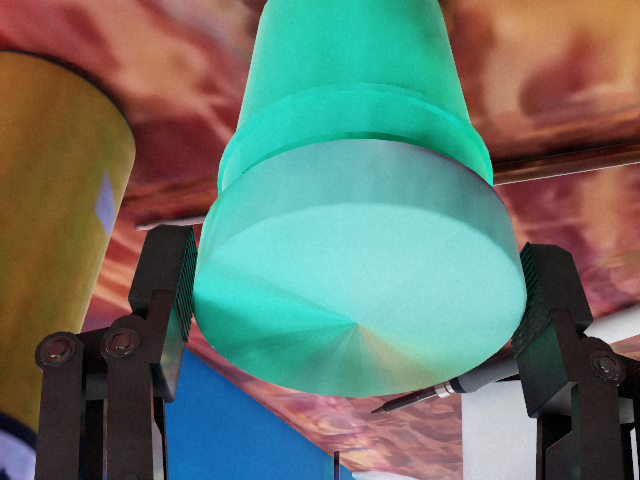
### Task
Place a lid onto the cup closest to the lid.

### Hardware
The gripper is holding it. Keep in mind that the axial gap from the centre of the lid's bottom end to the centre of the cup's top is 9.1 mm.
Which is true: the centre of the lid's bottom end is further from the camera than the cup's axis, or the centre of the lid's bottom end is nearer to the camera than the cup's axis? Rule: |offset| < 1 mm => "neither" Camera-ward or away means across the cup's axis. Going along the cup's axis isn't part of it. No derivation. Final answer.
neither
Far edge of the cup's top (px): (355, 300)
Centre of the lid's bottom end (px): (355, 262)
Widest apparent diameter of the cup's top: 267 px
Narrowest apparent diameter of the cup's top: 168 px
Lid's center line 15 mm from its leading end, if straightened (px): (356, 324)
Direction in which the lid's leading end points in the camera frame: [0.02, -0.74, 0.67]

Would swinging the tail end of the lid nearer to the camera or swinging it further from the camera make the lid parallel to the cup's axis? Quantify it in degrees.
Further, 5°

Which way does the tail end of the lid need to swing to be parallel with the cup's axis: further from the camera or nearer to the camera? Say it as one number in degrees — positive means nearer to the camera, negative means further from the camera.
-5
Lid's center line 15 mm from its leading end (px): (357, 321)
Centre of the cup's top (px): (354, 231)
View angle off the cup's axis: 52°
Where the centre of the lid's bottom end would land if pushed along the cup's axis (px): (354, 229)

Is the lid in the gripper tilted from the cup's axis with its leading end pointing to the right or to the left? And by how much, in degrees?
Left, 1°
